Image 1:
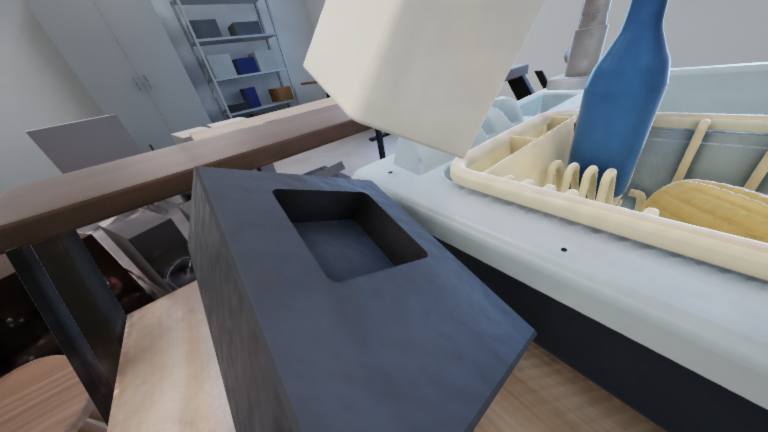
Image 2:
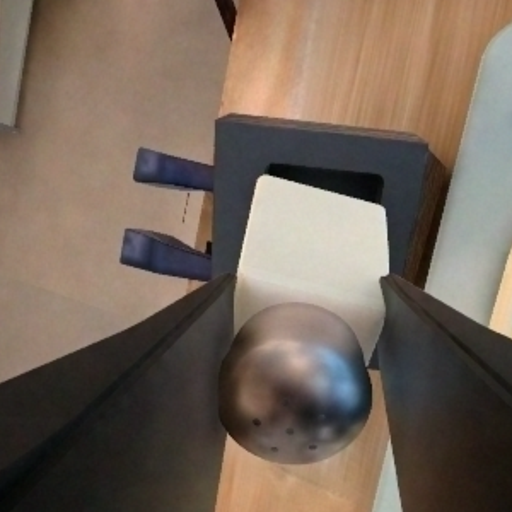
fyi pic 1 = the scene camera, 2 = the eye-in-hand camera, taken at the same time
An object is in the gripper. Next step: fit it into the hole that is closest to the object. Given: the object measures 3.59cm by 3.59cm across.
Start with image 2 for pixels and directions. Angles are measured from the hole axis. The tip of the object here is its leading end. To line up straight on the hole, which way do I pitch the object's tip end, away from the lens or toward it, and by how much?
Away from the lens, 2°
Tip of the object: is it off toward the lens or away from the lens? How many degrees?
Toward the lens, 2°
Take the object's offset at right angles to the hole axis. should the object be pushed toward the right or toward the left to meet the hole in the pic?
toward the right
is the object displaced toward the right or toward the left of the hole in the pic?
toward the left
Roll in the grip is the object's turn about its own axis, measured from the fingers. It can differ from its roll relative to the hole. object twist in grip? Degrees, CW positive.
+14°
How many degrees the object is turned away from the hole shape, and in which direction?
9° clockwise
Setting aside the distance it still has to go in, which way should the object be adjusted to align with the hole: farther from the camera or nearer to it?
Farther
